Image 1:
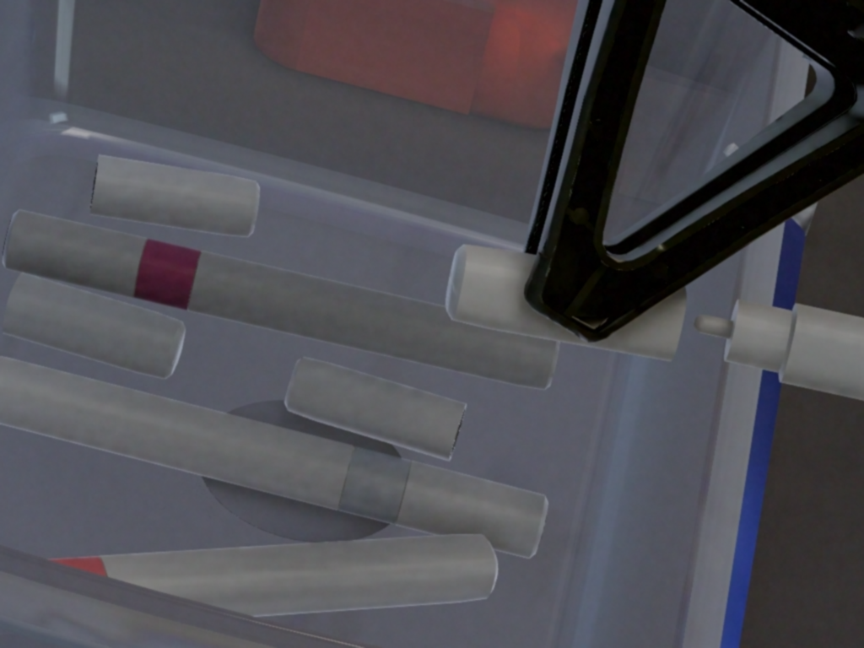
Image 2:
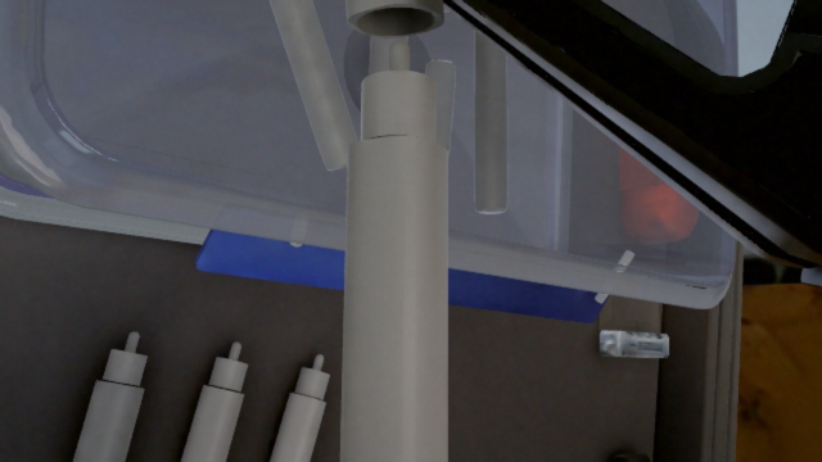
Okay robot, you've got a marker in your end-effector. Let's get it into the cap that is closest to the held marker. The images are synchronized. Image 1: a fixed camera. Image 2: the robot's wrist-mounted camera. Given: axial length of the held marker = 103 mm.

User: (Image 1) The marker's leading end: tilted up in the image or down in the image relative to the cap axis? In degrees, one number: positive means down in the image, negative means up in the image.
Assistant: -2
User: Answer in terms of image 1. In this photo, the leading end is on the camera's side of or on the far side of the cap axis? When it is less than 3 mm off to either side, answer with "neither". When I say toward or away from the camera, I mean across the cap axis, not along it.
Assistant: neither
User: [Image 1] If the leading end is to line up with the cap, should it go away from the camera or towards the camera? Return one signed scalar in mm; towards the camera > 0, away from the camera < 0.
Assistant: 0
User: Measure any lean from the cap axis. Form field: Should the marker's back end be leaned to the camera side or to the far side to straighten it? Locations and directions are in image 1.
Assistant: The back end should be leaned 6° to the far side.
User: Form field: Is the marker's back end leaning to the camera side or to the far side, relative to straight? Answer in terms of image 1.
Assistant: The back end leans 6° to the camera side.
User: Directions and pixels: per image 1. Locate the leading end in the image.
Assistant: [693, 321]
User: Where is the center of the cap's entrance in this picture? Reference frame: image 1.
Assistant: [675, 321]
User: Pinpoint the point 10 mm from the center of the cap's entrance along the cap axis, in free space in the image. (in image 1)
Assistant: [735, 332]
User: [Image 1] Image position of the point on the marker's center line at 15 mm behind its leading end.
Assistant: [783, 341]
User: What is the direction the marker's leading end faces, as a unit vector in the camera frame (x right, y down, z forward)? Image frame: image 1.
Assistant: [-0.98, -0.21, 0.00]
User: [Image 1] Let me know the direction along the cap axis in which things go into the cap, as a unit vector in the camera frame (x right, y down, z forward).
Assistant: [-0.98, -0.17, -0.11]
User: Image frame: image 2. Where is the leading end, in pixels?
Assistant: [399, 41]
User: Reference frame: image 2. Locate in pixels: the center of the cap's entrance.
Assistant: [395, 22]
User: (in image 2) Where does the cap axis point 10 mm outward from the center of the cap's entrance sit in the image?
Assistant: [399, 92]
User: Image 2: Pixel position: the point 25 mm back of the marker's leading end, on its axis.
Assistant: [397, 217]
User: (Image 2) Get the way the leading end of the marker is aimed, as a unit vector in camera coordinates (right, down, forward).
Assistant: [0.01, -0.99, 0.16]
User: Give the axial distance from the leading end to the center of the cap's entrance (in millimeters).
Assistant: 3
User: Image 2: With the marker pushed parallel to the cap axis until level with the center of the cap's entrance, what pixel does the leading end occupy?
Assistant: [398, 21]
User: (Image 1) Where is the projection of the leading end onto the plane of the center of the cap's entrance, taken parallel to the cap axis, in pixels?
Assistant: [676, 318]
